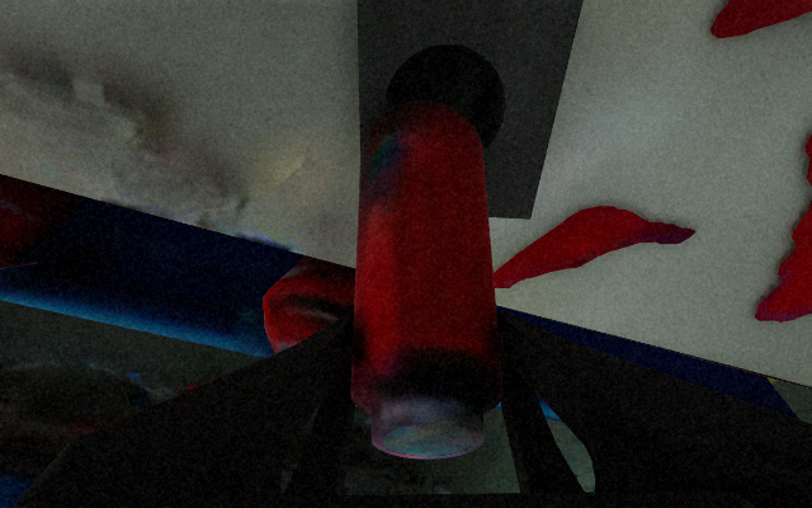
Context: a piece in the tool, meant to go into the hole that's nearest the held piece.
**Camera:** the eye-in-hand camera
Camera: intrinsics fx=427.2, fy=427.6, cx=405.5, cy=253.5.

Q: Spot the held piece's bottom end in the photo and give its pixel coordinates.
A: [421, 152]
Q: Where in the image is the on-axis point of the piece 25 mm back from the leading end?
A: [422, 194]
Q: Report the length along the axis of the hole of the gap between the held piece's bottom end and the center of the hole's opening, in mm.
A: 14
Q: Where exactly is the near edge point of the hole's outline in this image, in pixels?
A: [440, 44]
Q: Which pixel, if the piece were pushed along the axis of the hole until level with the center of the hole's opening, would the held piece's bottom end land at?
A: [421, 140]
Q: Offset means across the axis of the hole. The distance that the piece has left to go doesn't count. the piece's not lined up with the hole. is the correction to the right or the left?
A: to the right
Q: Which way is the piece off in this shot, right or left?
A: It's off to the left.
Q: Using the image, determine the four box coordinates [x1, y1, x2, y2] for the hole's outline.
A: [384, 44, 505, 166]
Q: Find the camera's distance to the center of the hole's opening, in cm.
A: 18.3 cm
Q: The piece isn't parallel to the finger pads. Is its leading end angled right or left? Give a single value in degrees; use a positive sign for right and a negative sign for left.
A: 1
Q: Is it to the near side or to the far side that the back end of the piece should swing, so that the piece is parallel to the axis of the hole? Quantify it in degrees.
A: 13 degrees to the near side
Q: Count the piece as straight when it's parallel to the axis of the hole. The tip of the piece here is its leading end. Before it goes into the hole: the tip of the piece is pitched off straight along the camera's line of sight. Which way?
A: Toward the lens
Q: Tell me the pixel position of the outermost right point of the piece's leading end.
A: [479, 147]
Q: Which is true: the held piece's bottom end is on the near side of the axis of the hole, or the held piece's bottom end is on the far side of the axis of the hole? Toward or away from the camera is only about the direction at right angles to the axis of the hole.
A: far side
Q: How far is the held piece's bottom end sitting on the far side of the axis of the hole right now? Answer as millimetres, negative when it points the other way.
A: 11
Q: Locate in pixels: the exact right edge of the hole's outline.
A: [505, 104]
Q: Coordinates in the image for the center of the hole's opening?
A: [444, 110]
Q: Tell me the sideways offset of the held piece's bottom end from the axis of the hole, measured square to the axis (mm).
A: 15
